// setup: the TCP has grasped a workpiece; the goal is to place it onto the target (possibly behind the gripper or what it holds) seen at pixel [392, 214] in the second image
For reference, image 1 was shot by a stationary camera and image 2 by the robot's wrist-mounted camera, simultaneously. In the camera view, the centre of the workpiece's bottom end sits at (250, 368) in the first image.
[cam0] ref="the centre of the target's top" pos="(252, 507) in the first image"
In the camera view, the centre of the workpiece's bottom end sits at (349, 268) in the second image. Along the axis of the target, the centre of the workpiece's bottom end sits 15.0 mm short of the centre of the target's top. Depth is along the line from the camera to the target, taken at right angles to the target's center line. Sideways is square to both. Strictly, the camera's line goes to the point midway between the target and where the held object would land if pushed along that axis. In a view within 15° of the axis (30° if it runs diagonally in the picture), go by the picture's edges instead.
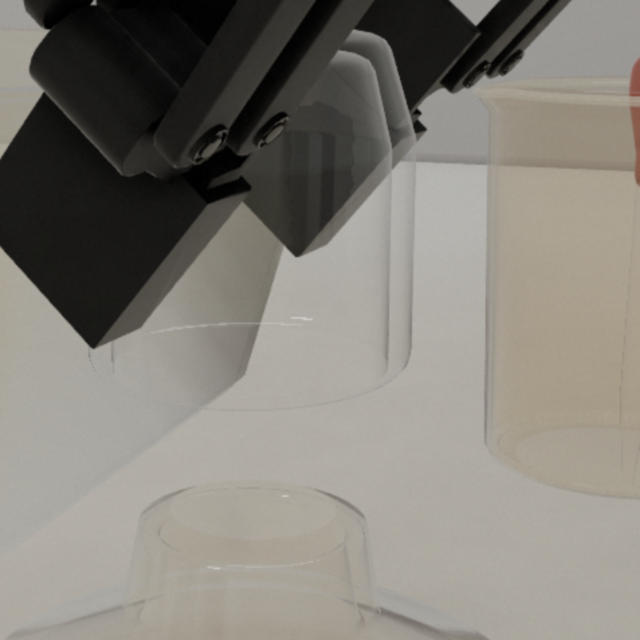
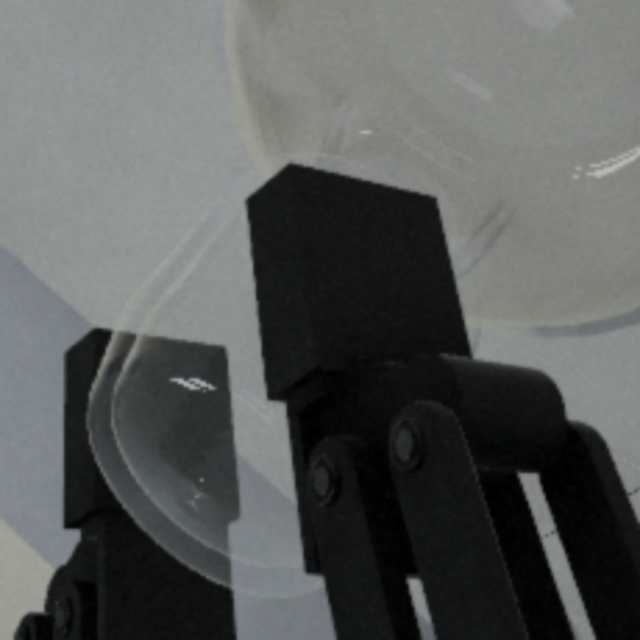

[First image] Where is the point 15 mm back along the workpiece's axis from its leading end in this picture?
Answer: (247, 229)
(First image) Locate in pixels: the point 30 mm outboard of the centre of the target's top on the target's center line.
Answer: (255, 233)
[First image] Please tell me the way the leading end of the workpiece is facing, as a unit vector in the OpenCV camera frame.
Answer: [0.02, 0.96, 0.27]
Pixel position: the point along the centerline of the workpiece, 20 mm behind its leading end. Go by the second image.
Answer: (272, 380)
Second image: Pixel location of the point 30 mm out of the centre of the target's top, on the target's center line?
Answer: (296, 365)
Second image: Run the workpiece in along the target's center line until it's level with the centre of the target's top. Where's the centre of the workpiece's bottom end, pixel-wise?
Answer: (392, 199)
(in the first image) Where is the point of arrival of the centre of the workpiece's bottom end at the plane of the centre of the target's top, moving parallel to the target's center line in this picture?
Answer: (249, 500)
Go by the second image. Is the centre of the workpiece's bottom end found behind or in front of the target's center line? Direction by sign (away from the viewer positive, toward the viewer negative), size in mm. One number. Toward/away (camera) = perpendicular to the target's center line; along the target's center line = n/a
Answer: -2
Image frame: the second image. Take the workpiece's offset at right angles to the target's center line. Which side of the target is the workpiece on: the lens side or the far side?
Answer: the lens side
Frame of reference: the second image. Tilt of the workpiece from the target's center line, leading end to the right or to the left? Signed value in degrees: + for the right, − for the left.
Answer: +1.1
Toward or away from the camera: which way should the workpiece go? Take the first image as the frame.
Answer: Toward the camera
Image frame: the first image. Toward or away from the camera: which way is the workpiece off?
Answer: Away from the camera
